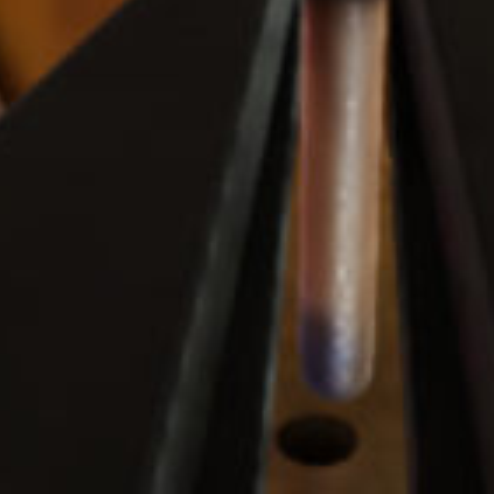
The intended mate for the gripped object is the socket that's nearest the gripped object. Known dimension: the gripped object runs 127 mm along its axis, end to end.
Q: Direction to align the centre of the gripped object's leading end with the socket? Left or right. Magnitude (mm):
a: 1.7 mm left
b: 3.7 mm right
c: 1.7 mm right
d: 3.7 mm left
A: a

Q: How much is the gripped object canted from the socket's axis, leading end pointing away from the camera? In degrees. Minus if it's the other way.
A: 23

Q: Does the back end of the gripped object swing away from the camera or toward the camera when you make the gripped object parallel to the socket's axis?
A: away

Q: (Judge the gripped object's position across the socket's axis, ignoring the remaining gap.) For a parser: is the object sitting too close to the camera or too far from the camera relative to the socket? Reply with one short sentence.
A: It is too far from the camera.

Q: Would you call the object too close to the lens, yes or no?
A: No
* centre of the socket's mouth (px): (317, 439)
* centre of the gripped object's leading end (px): (335, 377)
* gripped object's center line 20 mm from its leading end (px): (338, 215)
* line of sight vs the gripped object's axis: 39 degrees
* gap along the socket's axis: 3.7 mm
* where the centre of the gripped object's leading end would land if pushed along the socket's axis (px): (334, 417)
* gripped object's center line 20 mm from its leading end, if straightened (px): (339, 163)
